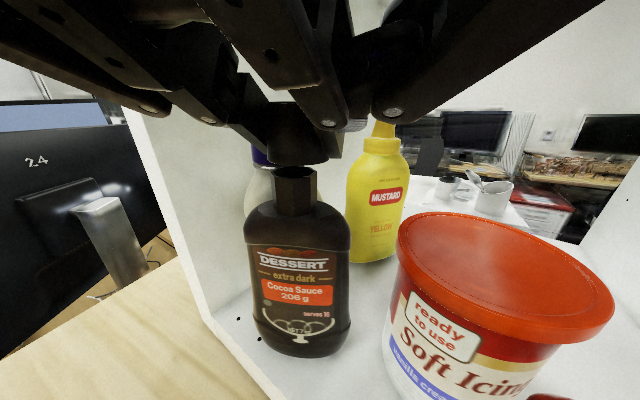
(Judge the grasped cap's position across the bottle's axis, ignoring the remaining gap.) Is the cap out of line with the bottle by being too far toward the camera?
Yes
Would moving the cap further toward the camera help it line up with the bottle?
No
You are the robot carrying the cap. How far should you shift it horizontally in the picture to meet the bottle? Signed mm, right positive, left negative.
-3.1 mm
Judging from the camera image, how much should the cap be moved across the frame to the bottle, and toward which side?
3.1 mm toward the left
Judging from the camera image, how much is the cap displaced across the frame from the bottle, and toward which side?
3.1 mm toward the right
